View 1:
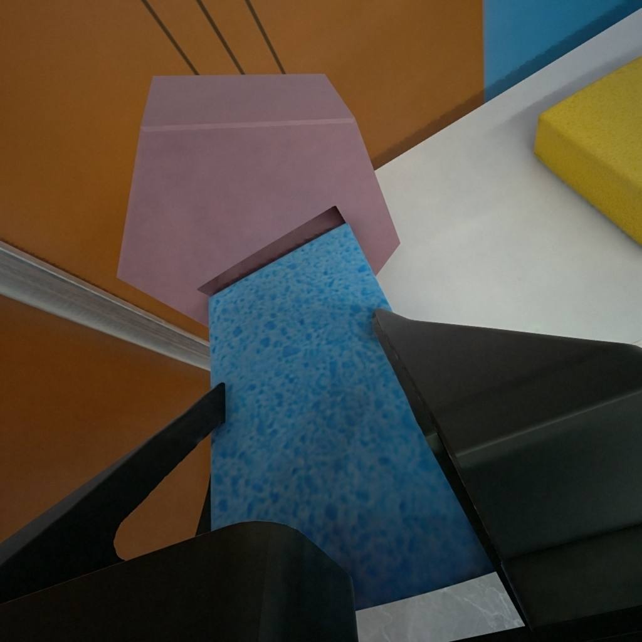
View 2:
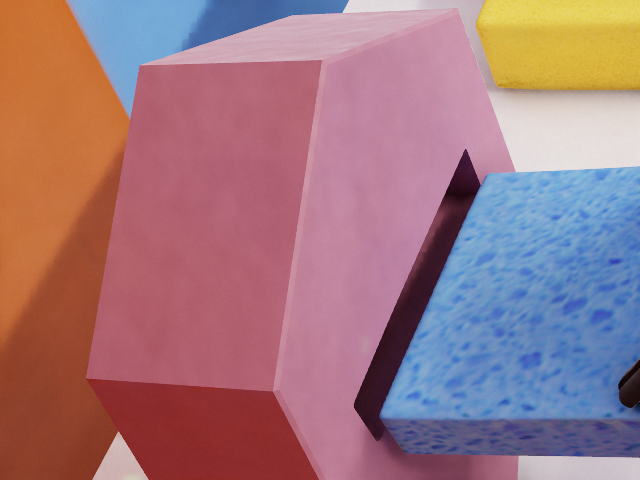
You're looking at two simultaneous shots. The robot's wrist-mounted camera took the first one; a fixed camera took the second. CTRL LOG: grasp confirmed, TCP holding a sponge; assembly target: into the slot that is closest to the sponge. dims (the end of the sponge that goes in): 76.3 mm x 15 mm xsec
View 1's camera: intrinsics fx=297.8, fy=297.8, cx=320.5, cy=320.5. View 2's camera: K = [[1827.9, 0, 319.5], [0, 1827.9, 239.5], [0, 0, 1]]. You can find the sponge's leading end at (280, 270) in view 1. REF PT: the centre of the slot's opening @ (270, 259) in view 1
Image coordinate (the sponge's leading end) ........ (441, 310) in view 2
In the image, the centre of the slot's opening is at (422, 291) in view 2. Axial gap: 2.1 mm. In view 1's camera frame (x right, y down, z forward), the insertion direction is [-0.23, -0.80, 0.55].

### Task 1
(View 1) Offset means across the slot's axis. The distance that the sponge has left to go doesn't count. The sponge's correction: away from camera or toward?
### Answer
Toward the camera.
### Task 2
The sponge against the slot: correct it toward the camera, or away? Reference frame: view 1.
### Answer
toward the camera
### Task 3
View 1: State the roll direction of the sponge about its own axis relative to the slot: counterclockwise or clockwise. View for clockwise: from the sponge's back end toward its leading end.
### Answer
clockwise
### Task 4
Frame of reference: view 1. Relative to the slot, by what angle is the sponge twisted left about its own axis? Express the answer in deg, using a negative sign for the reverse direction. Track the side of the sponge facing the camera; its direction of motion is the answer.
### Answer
-2.4
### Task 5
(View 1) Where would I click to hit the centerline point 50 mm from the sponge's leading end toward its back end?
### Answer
(299, 357)
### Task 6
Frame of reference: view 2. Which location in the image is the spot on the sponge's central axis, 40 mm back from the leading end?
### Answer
(614, 307)
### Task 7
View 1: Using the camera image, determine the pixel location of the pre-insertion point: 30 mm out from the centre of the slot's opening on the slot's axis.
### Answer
(280, 309)
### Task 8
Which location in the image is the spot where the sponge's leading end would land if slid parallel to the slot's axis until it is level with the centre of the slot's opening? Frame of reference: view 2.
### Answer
(433, 309)
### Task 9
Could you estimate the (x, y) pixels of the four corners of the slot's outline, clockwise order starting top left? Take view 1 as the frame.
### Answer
(196, 287), (336, 204), (350, 229), (219, 303)
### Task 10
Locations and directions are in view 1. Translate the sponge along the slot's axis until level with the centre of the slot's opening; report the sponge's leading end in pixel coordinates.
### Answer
(279, 267)
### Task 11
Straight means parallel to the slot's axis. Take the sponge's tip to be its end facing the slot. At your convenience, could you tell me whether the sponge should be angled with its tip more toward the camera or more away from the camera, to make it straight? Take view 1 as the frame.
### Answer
Toward
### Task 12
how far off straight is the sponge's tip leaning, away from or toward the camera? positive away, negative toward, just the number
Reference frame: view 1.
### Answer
+3.3°
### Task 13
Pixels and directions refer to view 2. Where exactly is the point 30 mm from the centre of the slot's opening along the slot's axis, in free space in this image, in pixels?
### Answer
(551, 296)
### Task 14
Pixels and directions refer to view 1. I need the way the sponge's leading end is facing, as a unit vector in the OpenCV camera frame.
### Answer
[-0.23, -0.77, 0.60]
